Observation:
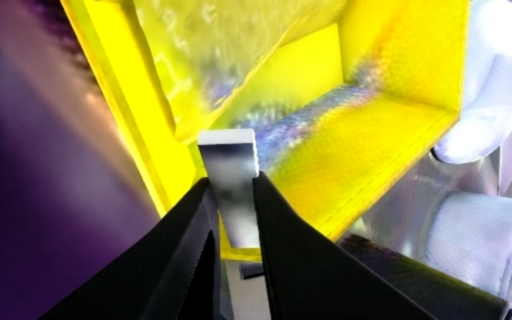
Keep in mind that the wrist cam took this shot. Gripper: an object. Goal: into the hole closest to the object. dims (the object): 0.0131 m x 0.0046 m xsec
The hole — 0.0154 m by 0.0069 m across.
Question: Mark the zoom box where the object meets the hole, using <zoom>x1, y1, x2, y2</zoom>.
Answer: <zoom>160, 130, 350, 320</zoom>
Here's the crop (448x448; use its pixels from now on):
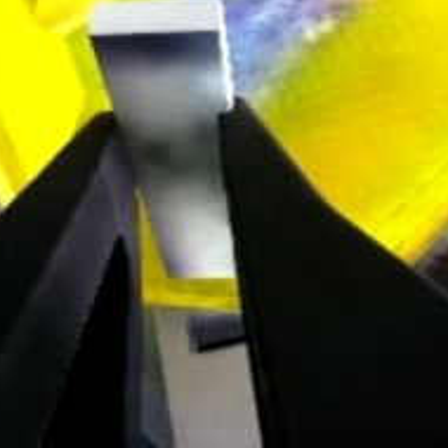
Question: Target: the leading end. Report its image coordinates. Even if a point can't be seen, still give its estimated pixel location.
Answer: (210, 264)
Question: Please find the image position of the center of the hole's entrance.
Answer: (228, 326)
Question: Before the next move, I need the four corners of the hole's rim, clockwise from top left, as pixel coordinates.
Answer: (184, 317), (265, 299), (273, 336), (191, 355)
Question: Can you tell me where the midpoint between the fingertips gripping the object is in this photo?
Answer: (176, 142)
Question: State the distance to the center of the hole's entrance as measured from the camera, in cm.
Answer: 15.1 cm
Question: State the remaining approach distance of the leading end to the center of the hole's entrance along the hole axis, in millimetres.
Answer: Hard to tell when looking along the axis: about 26 to 42 mm. A side view would help.
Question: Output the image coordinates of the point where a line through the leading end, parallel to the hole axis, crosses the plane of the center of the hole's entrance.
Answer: (219, 305)
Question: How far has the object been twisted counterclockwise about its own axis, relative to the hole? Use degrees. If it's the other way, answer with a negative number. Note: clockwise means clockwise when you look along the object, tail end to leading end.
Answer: -12
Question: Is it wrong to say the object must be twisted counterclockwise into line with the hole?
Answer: No
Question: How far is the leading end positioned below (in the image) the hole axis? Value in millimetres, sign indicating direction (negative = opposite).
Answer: -4
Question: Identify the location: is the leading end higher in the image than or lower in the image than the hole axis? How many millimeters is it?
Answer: higher, 4 mm
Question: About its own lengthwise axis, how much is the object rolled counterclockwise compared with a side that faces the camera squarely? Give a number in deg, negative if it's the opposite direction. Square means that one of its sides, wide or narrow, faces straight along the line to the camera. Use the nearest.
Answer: -13
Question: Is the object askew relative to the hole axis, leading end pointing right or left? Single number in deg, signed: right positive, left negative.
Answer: 2
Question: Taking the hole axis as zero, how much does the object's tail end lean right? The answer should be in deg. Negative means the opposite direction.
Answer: -2
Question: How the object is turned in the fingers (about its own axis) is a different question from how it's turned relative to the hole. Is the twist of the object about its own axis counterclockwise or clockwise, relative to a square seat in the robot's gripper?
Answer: clockwise
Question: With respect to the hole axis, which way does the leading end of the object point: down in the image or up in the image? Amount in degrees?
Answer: down, 11°
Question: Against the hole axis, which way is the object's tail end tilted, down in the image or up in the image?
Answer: up
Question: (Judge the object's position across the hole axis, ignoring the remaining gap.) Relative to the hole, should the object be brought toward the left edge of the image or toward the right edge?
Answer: It should be brought toward the right edge.
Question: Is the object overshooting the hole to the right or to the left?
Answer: left
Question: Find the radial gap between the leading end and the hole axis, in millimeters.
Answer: 4 mm
